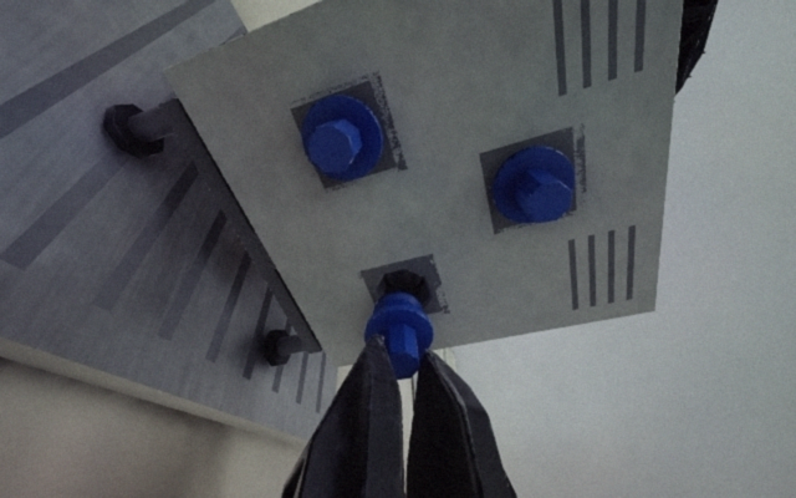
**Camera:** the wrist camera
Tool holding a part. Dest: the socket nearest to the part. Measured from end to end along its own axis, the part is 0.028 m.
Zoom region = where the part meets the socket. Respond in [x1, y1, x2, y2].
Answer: [320, 240, 500, 420]
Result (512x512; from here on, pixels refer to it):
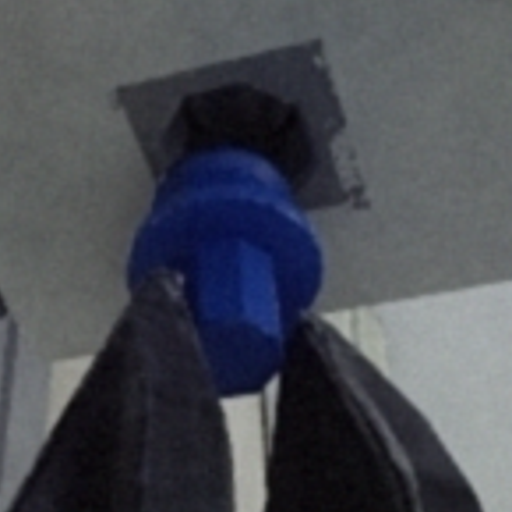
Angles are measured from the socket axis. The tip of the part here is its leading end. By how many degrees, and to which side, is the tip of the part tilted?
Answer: 5° to the left
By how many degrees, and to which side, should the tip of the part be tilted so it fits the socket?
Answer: 5° to the right
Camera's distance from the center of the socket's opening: 11.7 cm
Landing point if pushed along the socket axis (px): (221,184)
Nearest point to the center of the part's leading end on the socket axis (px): (234,162)
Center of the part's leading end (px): (220,196)
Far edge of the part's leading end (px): (216,248)
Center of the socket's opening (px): (234,150)
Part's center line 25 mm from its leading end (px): (228,339)
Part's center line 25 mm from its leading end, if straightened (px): (206,348)
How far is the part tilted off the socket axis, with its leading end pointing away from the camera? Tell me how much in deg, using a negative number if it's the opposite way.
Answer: 4
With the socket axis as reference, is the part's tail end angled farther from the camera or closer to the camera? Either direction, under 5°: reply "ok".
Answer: ok
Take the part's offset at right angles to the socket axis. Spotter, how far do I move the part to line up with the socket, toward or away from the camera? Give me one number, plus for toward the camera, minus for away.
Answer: +5.7 mm
